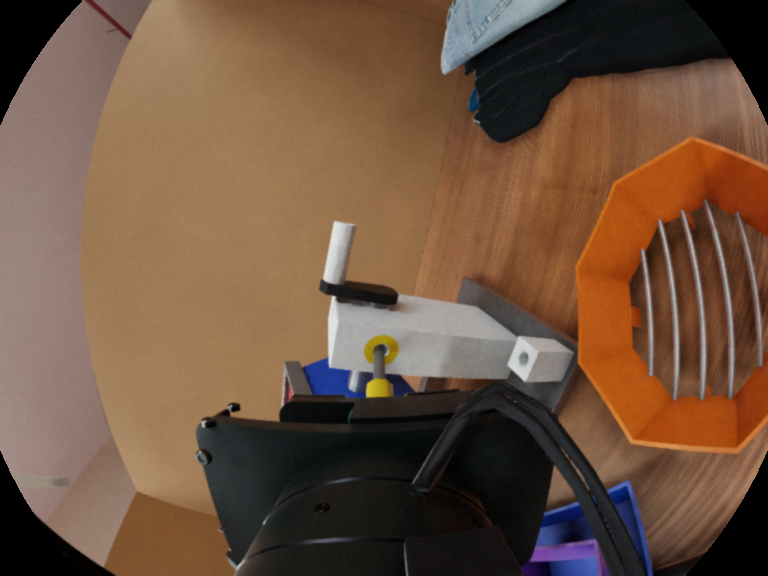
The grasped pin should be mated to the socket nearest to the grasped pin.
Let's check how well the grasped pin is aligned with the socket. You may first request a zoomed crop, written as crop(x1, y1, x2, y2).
crop(320, 320, 420, 420)
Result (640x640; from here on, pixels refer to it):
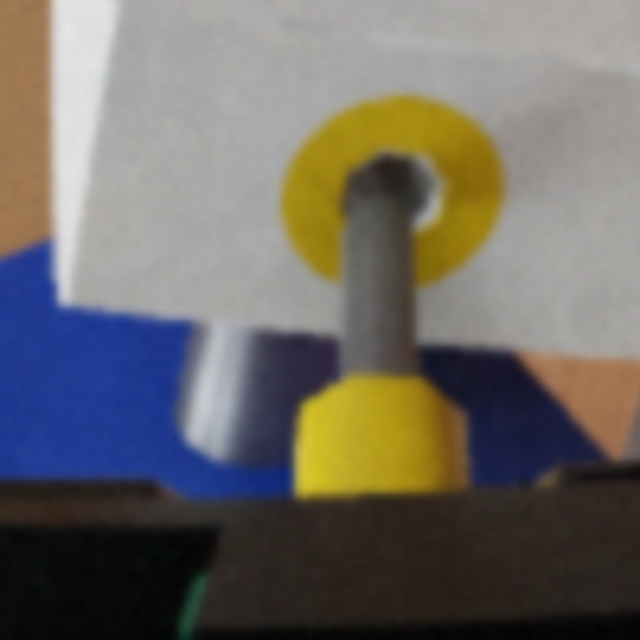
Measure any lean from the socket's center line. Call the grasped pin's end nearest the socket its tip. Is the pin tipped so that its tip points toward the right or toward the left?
Its tip points toward the right.
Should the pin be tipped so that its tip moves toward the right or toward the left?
Its tip should move toward the left.
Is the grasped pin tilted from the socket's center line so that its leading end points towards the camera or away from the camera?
towards
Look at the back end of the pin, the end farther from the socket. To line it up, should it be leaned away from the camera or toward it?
Toward it
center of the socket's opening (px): (393, 197)
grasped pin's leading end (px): (377, 204)
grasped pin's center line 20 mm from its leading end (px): (379, 322)
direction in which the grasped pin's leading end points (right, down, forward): [-0.02, -0.44, 0.90]
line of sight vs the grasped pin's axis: 39 degrees
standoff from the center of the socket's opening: 1 mm
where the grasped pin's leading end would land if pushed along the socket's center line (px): (375, 199)
